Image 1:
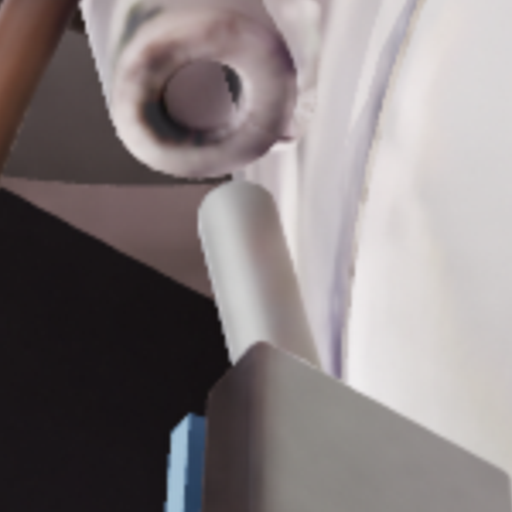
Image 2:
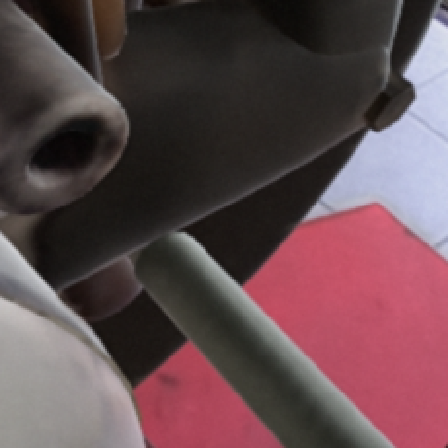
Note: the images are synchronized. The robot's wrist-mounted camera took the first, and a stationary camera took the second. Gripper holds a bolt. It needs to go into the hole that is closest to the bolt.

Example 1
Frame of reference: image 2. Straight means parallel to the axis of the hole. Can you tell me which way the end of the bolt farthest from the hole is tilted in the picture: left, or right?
Left
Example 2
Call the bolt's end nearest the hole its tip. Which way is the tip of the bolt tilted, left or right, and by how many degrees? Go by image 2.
Right, 2 degrees
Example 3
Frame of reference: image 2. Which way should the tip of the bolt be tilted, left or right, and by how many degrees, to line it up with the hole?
Left, 2 degrees
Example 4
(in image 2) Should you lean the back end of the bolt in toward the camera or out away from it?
away
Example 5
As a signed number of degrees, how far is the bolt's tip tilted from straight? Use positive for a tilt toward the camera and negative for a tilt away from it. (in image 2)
-7°
